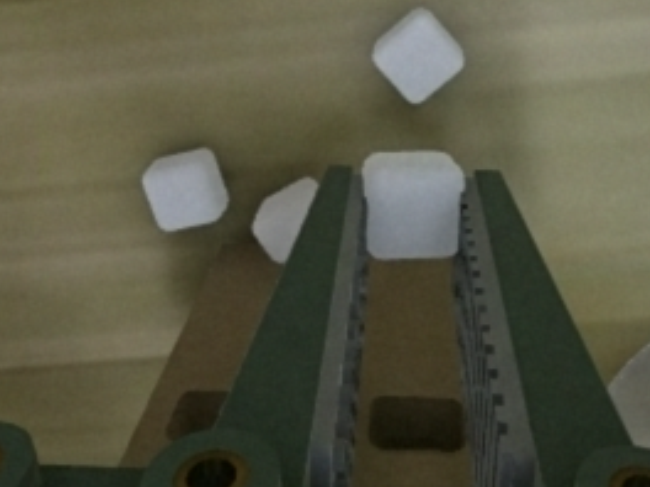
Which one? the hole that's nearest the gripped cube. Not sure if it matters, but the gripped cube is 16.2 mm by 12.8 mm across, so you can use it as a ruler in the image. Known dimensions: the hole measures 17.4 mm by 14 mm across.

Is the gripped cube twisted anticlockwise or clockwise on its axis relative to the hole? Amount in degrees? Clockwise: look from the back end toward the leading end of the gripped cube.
Anticlockwise, 10°
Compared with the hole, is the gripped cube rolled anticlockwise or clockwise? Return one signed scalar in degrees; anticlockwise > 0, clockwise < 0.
10
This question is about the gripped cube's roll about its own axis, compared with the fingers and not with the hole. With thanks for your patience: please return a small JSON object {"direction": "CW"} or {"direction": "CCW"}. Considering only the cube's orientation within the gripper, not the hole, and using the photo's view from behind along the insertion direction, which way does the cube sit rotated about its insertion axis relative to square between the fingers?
{"direction": "CCW"}
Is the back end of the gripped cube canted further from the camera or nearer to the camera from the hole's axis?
Further
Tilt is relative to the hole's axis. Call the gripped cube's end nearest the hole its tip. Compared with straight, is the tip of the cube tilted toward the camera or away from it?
The tip is tilted 4° toward the camera.
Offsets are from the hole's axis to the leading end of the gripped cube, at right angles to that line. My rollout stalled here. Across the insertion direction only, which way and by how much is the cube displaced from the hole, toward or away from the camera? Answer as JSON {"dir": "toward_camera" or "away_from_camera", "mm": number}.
{"dir": "away_from_camera", "mm": 6.9}
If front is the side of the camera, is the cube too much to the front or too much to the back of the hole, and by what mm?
Too much to the back, 6.9 mm.
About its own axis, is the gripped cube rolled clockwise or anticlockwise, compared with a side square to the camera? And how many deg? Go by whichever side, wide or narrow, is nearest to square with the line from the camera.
Anticlockwise, 11°
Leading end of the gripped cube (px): [409, 247]
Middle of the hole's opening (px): [416, 422]
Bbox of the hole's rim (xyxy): [366, 395, 468, 452]
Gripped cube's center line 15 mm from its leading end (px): [412, 166]
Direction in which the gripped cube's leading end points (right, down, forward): [-0.02, 0.96, 0.28]
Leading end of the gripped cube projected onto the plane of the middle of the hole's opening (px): [405, 396]
